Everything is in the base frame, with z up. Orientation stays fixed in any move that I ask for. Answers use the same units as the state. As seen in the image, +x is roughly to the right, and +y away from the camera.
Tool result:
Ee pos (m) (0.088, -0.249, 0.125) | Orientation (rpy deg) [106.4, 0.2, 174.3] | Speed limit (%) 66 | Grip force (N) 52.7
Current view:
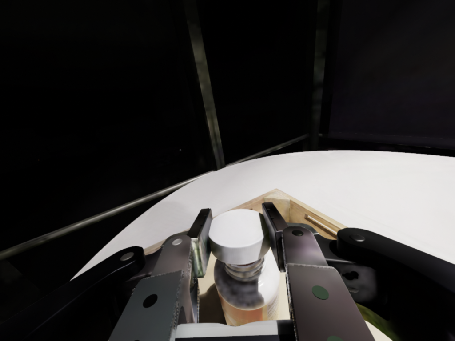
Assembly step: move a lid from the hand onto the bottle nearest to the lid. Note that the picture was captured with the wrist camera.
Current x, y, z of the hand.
(0.088, -0.249, 0.125)
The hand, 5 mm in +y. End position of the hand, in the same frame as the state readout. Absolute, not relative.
(0.088, -0.244, 0.125)
